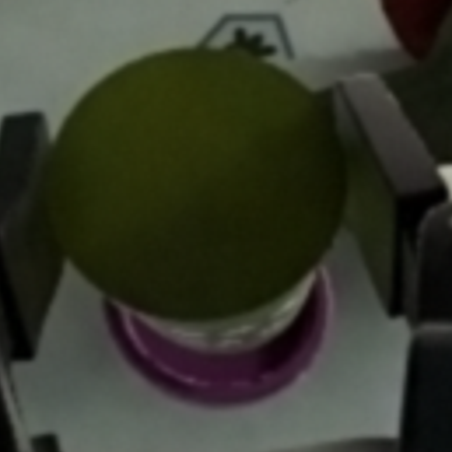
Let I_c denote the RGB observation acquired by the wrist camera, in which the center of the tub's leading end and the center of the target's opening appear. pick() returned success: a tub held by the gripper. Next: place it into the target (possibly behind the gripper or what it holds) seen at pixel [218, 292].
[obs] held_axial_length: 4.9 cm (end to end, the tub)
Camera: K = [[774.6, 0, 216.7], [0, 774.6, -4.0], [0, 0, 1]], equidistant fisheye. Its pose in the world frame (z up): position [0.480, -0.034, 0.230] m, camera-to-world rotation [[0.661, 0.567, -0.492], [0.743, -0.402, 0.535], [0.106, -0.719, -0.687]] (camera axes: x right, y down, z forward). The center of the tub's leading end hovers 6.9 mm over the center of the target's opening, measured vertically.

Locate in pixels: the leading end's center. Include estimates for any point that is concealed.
[220, 269]
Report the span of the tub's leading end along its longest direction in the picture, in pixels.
176 px
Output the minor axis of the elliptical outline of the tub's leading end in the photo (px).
164 px
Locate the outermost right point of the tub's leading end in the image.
[308, 287]
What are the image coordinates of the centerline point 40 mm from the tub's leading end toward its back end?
[210, 195]
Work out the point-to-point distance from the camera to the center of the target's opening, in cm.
17.0 cm
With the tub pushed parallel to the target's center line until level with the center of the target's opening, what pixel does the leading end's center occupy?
[217, 283]
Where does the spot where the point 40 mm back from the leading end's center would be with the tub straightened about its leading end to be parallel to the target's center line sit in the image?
[246, 165]
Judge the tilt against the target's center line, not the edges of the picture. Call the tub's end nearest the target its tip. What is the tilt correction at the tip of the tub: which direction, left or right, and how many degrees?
Left, 6.5°
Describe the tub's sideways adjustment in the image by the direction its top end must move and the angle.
Right, 6.5°
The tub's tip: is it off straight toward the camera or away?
Away, by 10.0°.
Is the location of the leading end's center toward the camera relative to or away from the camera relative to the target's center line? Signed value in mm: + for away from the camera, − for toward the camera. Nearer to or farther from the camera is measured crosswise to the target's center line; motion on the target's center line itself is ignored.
2.0
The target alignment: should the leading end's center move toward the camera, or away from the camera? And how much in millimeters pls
Toward, 2.0 mm
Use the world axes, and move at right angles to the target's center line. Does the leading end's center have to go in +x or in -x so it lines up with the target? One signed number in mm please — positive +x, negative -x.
1.8
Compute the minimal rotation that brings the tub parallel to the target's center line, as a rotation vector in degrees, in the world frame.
[-12, 0, 0]
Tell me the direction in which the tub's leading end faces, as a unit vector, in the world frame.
[-0.01, 0.21, -0.98]
